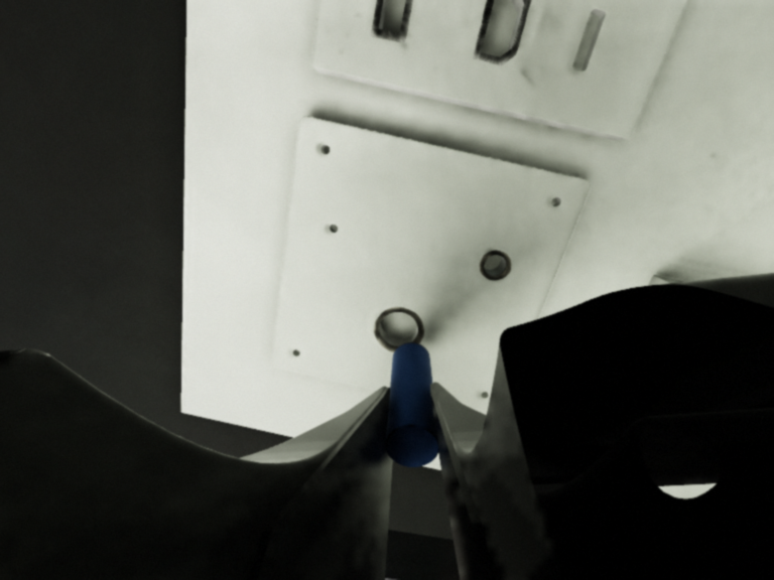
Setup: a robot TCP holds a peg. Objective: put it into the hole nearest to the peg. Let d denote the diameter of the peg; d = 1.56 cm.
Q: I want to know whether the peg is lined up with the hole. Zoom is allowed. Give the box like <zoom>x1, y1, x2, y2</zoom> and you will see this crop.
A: <zoom>300, 280, 490, 470</zoom>
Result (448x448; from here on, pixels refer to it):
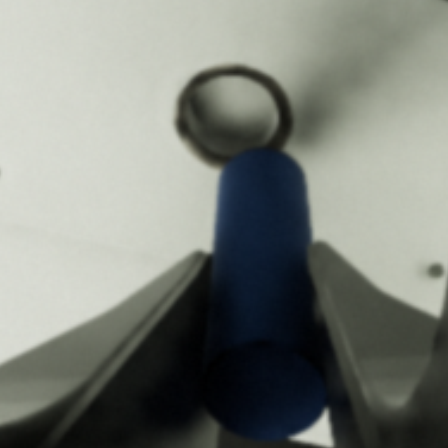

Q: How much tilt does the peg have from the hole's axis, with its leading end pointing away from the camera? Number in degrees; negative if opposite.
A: 0

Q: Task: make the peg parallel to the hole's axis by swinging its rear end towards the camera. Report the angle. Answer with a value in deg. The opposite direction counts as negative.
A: 0
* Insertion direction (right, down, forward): [0.07, -0.33, 0.94]
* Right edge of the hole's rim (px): [278, 120]

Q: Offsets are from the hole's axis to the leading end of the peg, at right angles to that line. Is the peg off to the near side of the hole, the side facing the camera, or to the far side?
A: far
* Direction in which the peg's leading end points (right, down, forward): [0.06, -0.34, 0.94]
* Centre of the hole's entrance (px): [232, 117]
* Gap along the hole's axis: 12 mm
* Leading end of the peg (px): [262, 185]
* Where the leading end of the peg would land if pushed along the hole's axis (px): [262, 154]

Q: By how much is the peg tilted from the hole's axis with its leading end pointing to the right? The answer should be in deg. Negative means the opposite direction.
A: -1
